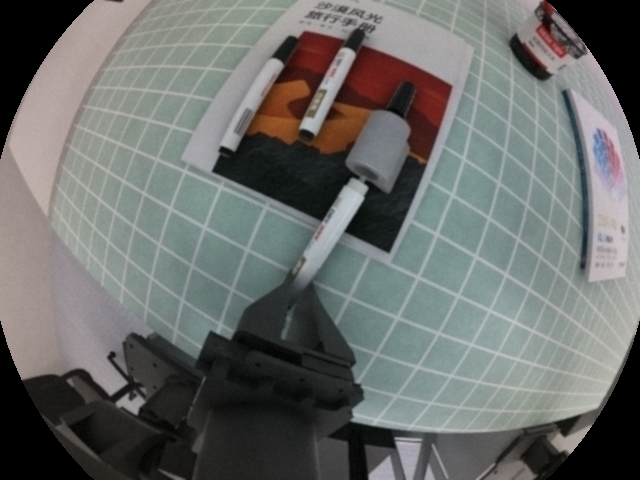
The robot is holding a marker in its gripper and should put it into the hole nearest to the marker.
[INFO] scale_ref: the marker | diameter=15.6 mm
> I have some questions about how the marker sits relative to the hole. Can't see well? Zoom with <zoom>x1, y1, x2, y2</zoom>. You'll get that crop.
<zoom>310, 140, 410, 240</zoom>
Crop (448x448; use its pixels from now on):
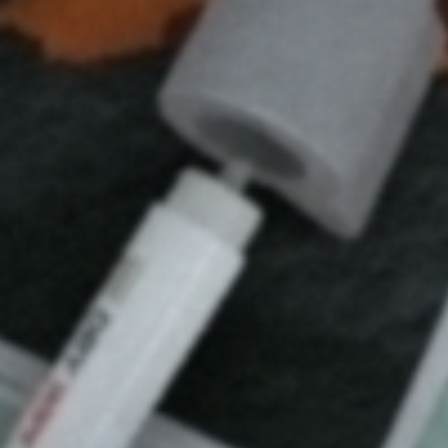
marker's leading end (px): (244, 159)
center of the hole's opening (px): (250, 147)
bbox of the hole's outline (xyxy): [193, 113, 308, 179]
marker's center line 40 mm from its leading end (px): (108, 378)
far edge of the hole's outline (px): (242, 162)
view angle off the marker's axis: 82 degrees
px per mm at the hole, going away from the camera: 1.9
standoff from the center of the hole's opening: 2.0 mm
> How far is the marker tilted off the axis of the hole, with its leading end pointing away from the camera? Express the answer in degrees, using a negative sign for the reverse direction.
-8
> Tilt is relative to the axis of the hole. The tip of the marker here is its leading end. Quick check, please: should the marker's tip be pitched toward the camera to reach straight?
No
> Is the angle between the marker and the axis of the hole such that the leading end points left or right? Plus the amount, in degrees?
right, 5 degrees
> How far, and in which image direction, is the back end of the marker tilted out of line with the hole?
5° to the left
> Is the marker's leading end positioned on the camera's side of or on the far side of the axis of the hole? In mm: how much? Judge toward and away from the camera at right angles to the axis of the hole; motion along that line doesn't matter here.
Unclear from this view: probably between 1.0 mm to the camera's side and 9.0 mm to the far side. A closer look or another angle would help.
